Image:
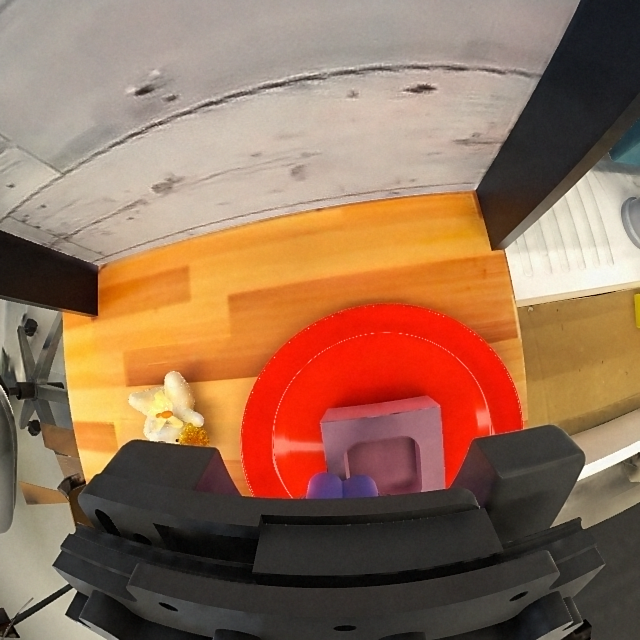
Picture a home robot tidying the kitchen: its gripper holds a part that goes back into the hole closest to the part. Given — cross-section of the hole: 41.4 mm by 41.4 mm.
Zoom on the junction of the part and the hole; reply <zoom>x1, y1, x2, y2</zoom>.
<zoom>250, 330, 500, 580</zoom>
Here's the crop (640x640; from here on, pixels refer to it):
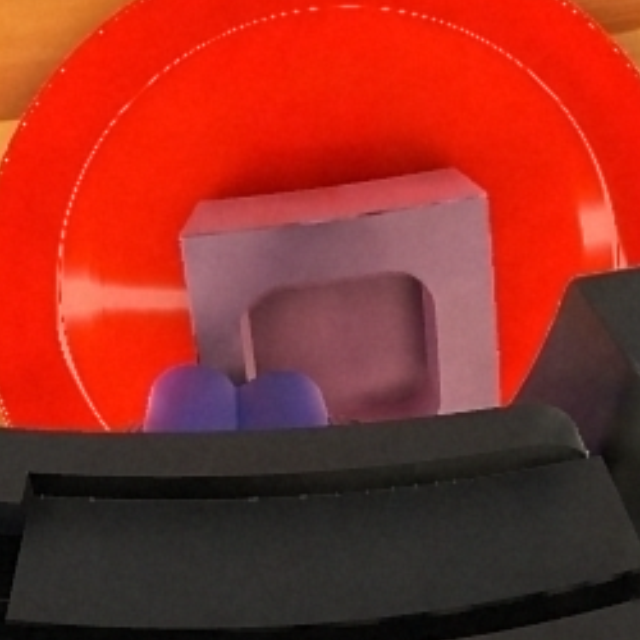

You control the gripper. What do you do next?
Tilt the part's tail end 5° left, pivoting on its leading end. Twist it 13° counterclockwise, as seen from its tail end. Shift the part 22.9 mm right and 13.7 mm toward the camera. Then guide it straight in.
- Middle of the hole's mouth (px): (343, 367)
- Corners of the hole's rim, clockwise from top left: (235, 289), (431, 264), (443, 435), (257, 458)
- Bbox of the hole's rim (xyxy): [235, 264, 443, 458]
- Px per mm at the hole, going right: 4.7
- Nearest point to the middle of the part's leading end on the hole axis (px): (345, 385)
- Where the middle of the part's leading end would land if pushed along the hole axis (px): (235, 422)
